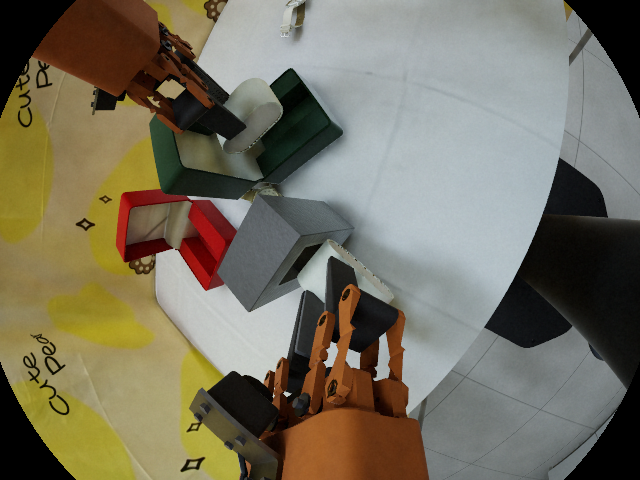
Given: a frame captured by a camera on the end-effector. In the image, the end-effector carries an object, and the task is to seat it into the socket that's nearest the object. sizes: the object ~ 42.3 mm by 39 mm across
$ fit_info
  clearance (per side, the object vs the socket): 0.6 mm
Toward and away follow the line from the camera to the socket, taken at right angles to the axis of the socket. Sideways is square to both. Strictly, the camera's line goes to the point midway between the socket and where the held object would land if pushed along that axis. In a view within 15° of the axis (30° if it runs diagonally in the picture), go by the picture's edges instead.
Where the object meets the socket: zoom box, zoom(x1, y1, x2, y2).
zoom(260, 210, 360, 310)
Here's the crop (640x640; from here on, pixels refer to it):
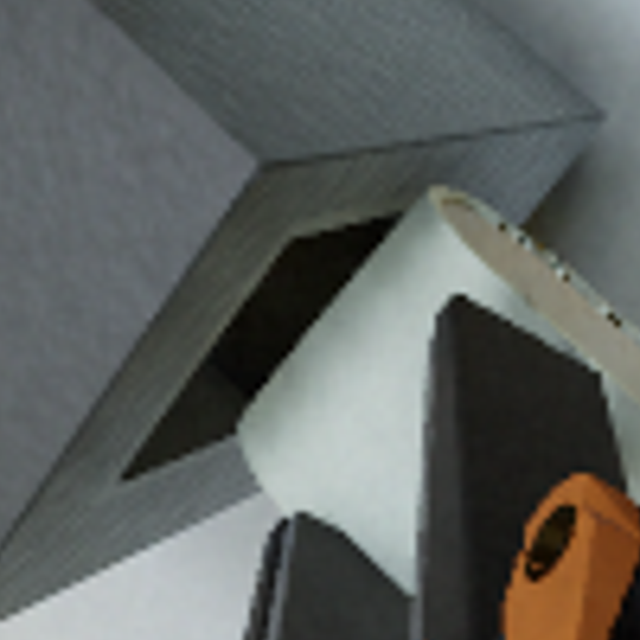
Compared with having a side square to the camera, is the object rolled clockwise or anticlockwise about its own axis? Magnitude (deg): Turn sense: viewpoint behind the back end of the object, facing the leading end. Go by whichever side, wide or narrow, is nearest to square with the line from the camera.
anticlockwise, 16.4°
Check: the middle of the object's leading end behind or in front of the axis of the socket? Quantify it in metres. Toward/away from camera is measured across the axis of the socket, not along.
Can't tell exactly from this view: probably between 0.0030 m behind and 0.0170 m behind. A closer look or another angle would help.
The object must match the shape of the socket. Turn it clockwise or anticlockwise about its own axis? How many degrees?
anticlockwise, 9.3°
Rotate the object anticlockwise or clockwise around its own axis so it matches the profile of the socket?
anticlockwise
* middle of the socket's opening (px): (277, 341)
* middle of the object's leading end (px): (343, 299)
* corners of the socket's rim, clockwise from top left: (288, 239), (433, 204), (268, 420), (110, 488)
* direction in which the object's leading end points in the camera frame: [-0.71, -0.64, 0.28]
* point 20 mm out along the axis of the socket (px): (383, 446)
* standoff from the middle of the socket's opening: 0.0000 m
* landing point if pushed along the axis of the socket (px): (343, 299)
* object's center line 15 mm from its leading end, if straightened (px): (420, 372)
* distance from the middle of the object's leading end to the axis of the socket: 0.0139 m
